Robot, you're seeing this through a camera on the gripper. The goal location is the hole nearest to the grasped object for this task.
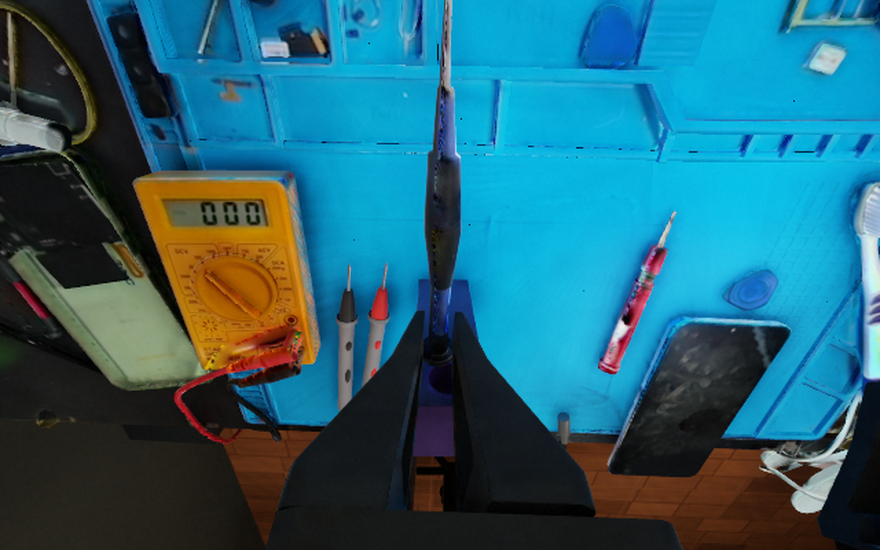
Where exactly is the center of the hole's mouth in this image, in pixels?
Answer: [448, 377]
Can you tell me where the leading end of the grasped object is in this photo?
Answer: [437, 353]
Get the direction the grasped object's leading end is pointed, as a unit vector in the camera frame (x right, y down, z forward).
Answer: [-0.03, 0.76, 0.65]
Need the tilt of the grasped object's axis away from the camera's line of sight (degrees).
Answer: 36.8°
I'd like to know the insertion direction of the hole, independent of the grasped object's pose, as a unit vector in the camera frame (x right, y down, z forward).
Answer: [-0.03, 0.87, 0.50]
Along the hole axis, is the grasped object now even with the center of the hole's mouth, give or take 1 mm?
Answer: No
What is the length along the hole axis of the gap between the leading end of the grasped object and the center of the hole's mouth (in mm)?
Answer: 11.4 mm
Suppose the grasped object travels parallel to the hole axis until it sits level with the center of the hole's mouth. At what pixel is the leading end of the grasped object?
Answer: [436, 374]
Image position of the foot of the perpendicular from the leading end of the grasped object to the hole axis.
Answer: [449, 357]
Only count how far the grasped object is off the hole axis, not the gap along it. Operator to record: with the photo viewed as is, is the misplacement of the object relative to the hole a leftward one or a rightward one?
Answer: Leftward
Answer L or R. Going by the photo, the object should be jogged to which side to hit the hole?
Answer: R
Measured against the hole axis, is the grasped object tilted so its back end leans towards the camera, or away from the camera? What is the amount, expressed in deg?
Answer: Towards, 10.7°
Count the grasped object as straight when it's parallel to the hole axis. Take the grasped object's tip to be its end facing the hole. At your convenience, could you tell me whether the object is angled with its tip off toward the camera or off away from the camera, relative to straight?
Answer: Away
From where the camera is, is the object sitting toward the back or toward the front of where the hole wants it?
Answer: back
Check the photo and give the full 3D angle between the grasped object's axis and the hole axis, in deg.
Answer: 10.7°
